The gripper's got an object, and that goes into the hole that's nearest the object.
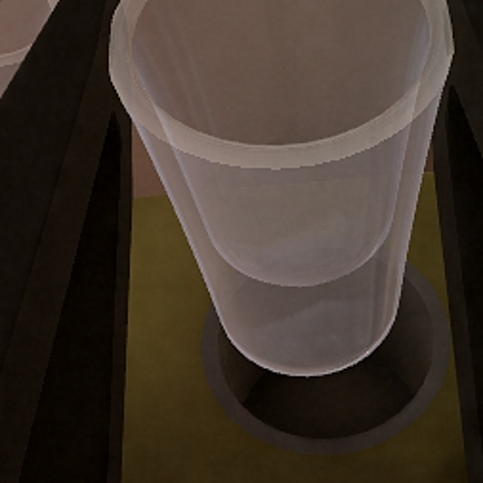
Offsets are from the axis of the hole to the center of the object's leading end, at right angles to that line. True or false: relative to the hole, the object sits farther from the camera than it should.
True
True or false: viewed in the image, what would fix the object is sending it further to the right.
True
